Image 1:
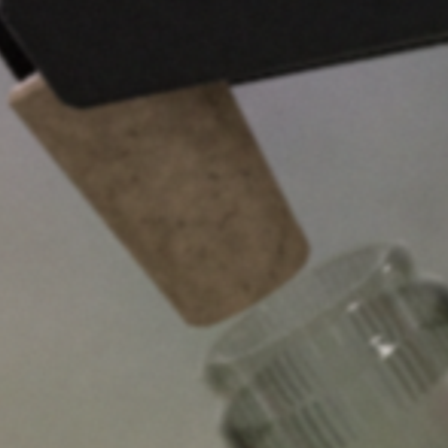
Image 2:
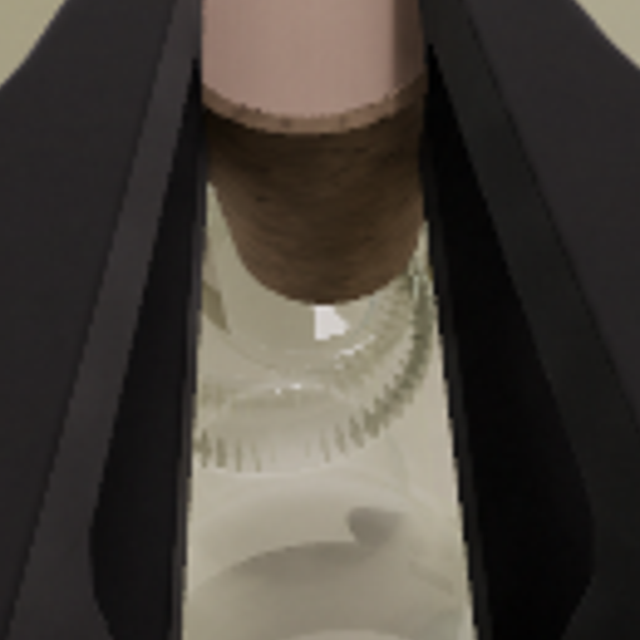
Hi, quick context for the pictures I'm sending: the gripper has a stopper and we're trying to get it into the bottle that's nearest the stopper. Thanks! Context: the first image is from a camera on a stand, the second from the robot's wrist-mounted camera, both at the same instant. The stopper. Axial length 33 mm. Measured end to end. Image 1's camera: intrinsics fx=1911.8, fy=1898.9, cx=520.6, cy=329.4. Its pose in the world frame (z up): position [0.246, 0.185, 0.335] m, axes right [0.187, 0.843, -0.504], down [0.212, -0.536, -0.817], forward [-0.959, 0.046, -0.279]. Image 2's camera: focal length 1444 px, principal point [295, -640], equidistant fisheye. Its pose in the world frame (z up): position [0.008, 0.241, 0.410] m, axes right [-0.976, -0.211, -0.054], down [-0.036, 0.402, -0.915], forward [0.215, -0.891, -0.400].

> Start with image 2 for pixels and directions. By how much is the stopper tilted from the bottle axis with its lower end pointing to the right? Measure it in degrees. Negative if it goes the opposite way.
0.0

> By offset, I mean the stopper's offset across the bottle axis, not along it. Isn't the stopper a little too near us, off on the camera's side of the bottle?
No

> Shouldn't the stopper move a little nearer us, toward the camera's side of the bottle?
Yes
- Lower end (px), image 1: [252, 290]
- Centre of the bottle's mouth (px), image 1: [297, 300]
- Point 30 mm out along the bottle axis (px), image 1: [149, 75]
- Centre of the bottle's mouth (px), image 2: [258, 271]
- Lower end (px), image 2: [327, 231]
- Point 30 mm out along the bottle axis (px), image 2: [230, 79]
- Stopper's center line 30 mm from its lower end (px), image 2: [312, 33]
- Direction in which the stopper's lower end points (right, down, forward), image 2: [0.05, 0.91, 0.41]
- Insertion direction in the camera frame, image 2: [0.05, 0.91, 0.40]
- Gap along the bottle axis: 2.6 mm
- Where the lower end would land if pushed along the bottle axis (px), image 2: [328, 245]
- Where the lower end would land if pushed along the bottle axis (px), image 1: [264, 309]
